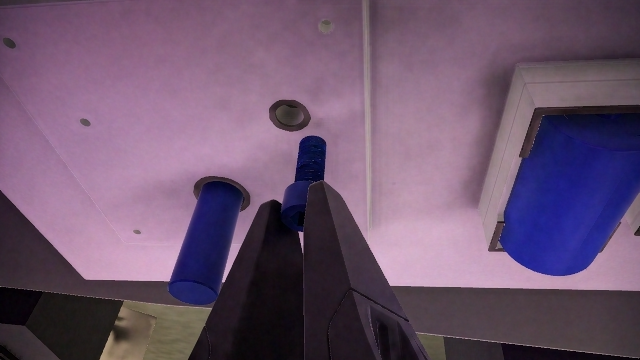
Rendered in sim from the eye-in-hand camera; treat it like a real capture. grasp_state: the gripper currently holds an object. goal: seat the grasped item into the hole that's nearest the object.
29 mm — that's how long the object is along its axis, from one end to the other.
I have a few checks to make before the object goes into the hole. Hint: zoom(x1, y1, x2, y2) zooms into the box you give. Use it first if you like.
zoom(220, 80, 380, 240)
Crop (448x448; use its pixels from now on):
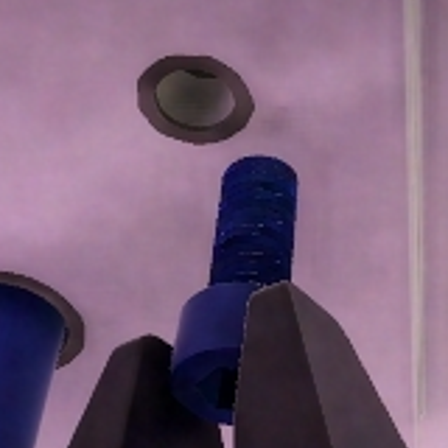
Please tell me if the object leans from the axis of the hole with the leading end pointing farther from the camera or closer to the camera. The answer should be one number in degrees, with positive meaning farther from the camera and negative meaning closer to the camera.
-1.6
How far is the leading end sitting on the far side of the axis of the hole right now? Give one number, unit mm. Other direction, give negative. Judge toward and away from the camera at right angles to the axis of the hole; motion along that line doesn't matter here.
3
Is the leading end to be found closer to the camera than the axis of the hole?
No
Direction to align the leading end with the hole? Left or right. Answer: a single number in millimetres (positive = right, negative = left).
-9
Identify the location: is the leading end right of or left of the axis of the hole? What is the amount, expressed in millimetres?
Right, 9 mm
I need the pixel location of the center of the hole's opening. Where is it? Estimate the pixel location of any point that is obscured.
[194, 101]
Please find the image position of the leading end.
[260, 179]
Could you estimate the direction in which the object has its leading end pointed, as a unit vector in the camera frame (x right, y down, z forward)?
[0.07, -0.75, 0.66]
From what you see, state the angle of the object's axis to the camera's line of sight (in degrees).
44.3°
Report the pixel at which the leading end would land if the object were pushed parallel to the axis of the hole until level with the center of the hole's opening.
[266, 133]
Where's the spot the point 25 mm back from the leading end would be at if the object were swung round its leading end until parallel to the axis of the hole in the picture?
[237, 357]
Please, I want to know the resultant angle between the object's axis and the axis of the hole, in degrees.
1.6°
